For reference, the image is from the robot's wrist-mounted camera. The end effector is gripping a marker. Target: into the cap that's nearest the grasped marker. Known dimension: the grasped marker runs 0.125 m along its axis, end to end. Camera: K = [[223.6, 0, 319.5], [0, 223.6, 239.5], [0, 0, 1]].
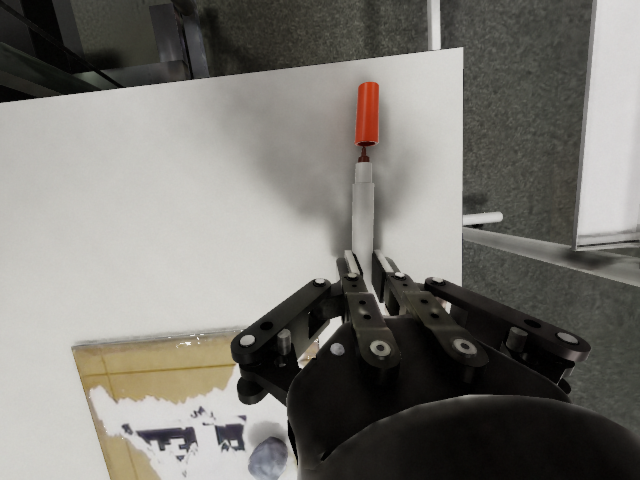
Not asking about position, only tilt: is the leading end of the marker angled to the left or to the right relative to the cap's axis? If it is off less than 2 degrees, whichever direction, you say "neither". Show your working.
Leading end at (363, 145)
50 mm back along its center line: (362, 217)
If it were straight, that would be at (361, 217)
The difference has a component of 1.5 px to the right
At about 1.39 px/mm, that's 1.5 / 1.39 = 1.1 mm
Its tail end leans asin(1.1 / 50) = 1° that way, so its leading end points to the left
Answer: neither
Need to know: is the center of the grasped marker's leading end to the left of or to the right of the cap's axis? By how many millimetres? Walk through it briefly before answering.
Leading end at (363, 145), cap at (366, 143)
Gap along the axis ≈ 1.1 mm
Pushed straight in, it lands at (363, 144)
Its miss has a component of 2.4 px to the left
Scale that way ≈ 1.46 px/mm
Offset = 2.4 / 1.46 = 1.6 mm
Answer: Left, 1.6 mm
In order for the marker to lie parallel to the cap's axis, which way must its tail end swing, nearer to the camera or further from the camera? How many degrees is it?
Further, 3 degrees
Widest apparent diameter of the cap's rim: 18 px
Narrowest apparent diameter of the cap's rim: 4 px
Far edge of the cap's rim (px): (366, 145)
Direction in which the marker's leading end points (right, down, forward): [-0.01, -0.99, -0.12]
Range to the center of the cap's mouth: 17.3 cm
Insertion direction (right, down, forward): [0.00, -0.99, -0.17]
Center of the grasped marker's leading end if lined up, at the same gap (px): (366, 145)
